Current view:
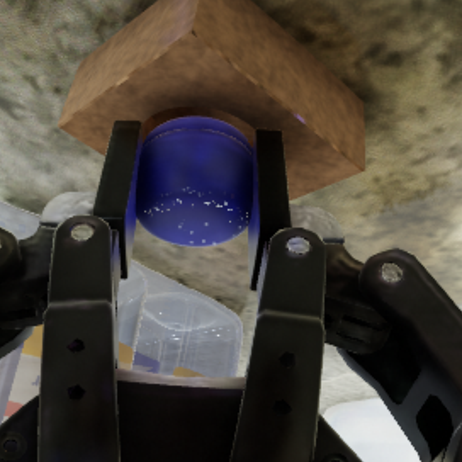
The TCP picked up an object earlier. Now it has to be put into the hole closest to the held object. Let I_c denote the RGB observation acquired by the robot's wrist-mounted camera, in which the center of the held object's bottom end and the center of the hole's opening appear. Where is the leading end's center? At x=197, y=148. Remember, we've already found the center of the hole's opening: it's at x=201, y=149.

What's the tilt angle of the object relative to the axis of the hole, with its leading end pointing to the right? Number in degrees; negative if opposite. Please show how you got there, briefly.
Leading end at x=197, y=148
20 mm back along its center line: x=193, y=213
If it were straight, that would be at x=185, y=213
The difference has a component of 7.5 px to the right
At about 4.05 px/mm, that's 7.5 / 4.05 = 1.9 mm
Its back end leans asin(1.9 / 20) = 5° that way, so its leading end points to the left
=> -5
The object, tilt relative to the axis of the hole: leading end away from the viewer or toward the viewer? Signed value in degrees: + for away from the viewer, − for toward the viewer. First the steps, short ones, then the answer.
Leading end at x=197, y=148
20 mm back along its center line: x=193, y=213
If it were straight, that would be at x=185, y=213
The difference has a component of 0.9 px toward the viewer
At about 2.01 px/mm, that's 0.9 / 2.01 = 0.4 mm
Its back end leans asin(0.4 / 20) = 1° that way, so its leading end points away from the viewer
=> 1
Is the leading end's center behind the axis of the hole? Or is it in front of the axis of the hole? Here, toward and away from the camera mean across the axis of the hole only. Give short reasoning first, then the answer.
Leading end at x=197, y=148, hole at x=201, y=149
Gap along the axis ≈ 4.8 mm
Pushed straight in, it lands at x=199, y=134
Its miss has a component of 14.4 px toward the viewer
Scale that way ≈ 2.17 px/mm
Offset = 14.4 / 2.17 = 6.6 mm
=> in front
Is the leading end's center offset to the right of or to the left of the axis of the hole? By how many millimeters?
1.2 mm left
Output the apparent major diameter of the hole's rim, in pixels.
132
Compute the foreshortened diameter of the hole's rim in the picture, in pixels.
77
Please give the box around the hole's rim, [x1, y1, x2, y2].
[137, 106, 267, 185]
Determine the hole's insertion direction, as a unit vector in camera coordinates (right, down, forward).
[0.16, -0.78, 0.60]
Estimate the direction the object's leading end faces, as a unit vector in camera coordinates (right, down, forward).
[0.07, -0.78, 0.62]
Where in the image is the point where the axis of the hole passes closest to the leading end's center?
x=199, y=163
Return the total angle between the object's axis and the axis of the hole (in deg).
5
